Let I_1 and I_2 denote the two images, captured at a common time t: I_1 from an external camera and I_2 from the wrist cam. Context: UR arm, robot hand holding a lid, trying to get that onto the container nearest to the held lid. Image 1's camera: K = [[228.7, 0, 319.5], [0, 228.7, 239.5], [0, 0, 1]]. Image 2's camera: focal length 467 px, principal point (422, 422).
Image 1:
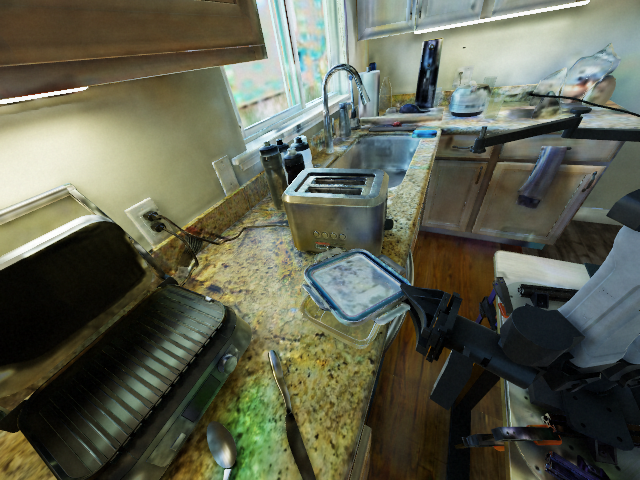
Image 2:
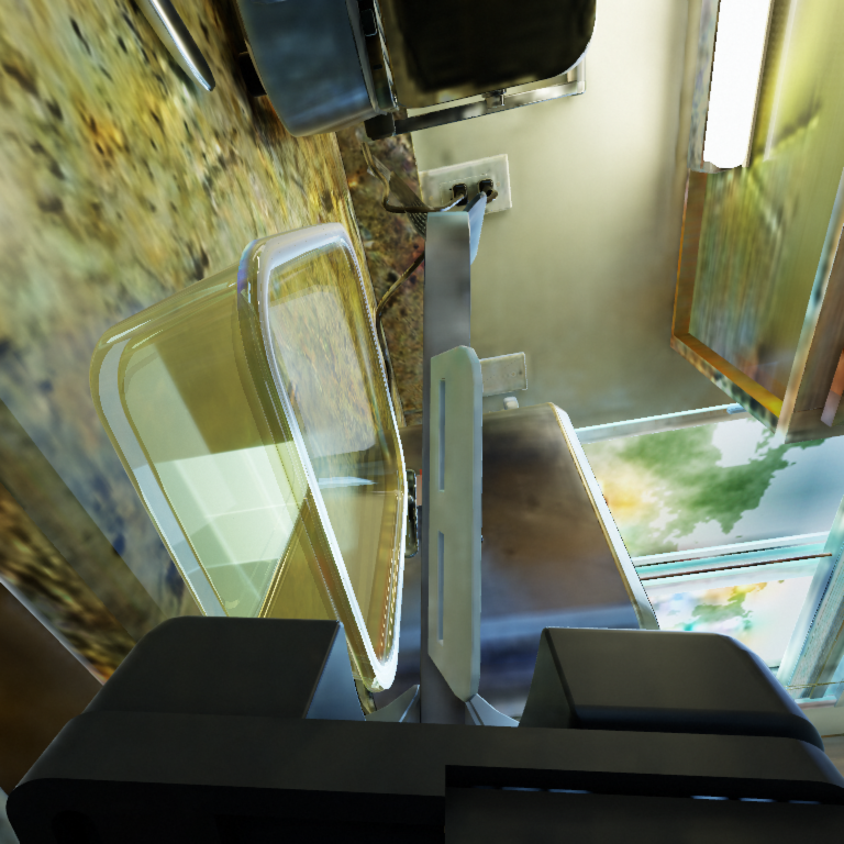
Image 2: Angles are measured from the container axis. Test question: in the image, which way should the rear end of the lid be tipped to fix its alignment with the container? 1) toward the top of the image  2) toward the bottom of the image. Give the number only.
1
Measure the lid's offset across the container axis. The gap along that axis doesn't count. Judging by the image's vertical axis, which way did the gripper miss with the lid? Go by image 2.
Down
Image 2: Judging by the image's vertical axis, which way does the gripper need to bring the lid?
Up
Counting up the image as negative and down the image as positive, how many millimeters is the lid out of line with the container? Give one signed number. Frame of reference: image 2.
+25.3 mm
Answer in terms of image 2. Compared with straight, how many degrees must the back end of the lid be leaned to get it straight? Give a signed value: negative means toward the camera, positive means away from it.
-2.6°
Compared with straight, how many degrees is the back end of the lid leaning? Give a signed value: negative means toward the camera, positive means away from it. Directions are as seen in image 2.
+2.6°
